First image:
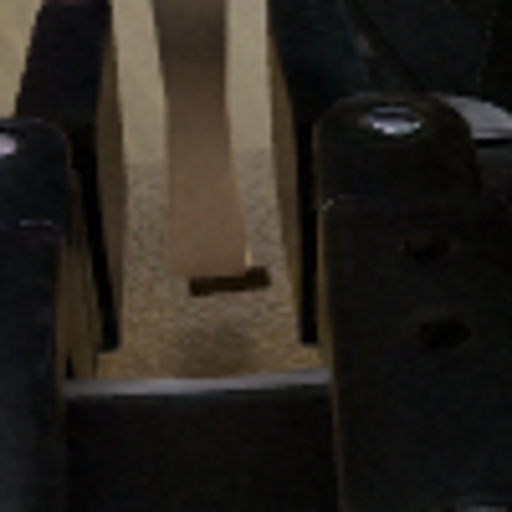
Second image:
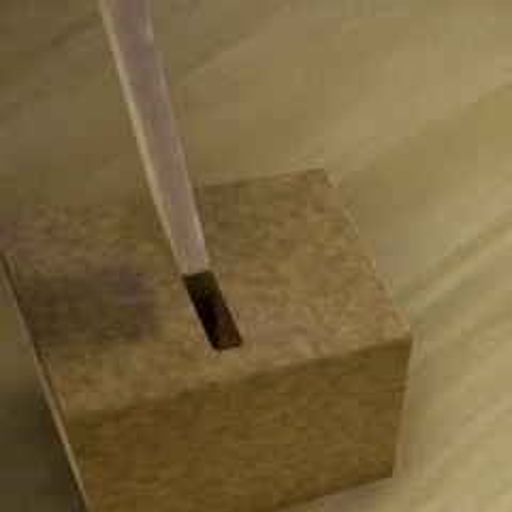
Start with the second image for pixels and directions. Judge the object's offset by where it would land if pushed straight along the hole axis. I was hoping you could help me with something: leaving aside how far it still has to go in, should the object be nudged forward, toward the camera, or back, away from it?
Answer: forward
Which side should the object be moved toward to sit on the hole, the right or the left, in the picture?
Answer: right
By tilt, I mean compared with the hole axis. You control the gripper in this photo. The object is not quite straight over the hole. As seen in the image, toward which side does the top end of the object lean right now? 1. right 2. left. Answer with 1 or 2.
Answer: 2
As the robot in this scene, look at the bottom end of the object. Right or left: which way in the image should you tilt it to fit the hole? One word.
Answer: left
